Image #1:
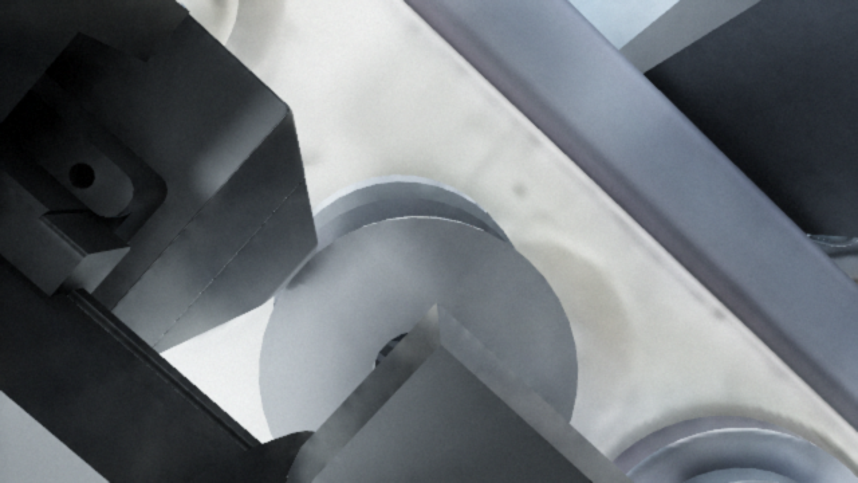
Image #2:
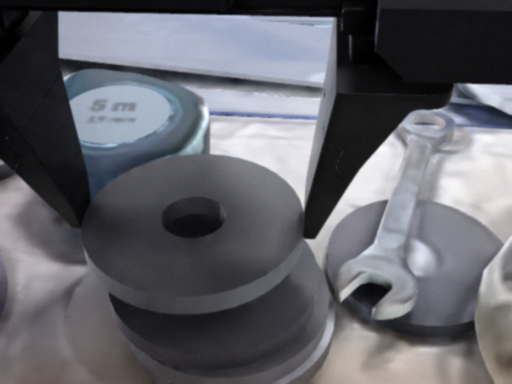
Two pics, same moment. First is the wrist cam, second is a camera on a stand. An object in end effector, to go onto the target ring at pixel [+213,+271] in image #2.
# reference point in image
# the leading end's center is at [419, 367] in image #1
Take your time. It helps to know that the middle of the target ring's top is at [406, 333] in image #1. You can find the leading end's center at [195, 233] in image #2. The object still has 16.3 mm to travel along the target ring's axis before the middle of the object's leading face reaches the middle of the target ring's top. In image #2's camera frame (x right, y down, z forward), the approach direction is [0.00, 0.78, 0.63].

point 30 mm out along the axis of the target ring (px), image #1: [403, 363]
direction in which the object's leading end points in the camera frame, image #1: [-0.01, -0.08, 1.00]
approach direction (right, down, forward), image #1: [-0.01, -0.06, 1.00]
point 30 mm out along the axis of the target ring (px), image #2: [209, 206]
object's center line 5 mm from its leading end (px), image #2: [194, 222]
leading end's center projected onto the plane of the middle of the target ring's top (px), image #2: [197, 268]
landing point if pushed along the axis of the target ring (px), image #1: [419, 350]
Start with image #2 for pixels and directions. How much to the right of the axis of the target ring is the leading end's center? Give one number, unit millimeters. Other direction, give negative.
-5.5
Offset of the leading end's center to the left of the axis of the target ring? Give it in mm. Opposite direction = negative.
+5.5
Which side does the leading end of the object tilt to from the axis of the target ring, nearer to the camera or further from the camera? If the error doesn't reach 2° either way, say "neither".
neither
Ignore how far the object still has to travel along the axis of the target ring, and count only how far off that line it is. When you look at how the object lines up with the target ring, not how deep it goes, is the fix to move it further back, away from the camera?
No
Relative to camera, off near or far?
Far
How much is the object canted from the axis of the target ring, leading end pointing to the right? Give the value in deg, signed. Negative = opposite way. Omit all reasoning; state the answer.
+0.7
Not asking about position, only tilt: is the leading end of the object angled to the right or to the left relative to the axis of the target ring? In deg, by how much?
0.7° right
